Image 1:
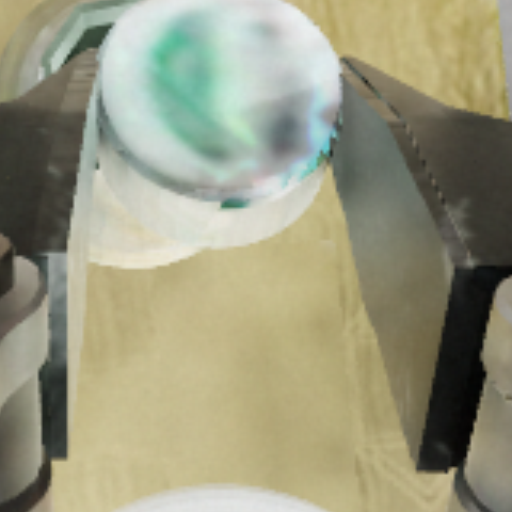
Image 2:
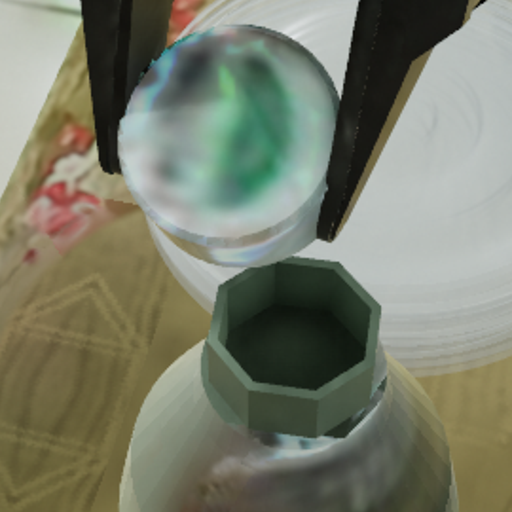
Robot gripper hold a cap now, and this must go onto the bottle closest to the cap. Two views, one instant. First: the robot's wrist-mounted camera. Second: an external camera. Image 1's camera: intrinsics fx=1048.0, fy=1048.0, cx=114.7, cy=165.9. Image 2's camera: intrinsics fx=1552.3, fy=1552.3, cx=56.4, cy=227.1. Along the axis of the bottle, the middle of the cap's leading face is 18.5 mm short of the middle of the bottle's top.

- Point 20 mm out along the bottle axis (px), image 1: (121, 52)
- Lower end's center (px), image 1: (210, 140)
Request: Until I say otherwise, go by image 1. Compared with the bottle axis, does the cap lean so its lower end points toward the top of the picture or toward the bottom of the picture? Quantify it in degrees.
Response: Down, 24 degrees
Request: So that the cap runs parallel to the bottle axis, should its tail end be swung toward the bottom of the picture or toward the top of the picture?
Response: Down
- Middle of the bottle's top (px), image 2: (294, 323)
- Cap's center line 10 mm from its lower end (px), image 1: (217, 101)
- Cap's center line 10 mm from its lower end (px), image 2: (232, 140)
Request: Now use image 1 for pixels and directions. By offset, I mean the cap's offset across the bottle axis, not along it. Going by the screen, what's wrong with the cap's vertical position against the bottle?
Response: It's low
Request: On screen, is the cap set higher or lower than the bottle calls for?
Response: lower
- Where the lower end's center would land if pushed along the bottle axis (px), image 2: (245, 241)
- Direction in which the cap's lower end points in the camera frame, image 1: [0.00, 0.46, 0.89]
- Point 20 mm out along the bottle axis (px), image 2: (297, 240)
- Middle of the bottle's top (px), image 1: (124, 74)
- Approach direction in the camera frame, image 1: [0.02, 0.06, 1.00]
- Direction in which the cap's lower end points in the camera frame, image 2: [0.27, 0.25, 0.93]
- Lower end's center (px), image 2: (244, 162)
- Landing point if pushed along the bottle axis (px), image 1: (201, 151)
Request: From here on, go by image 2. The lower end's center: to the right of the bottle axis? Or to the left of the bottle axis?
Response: Left
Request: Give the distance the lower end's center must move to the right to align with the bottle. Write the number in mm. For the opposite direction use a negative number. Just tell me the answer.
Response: 7
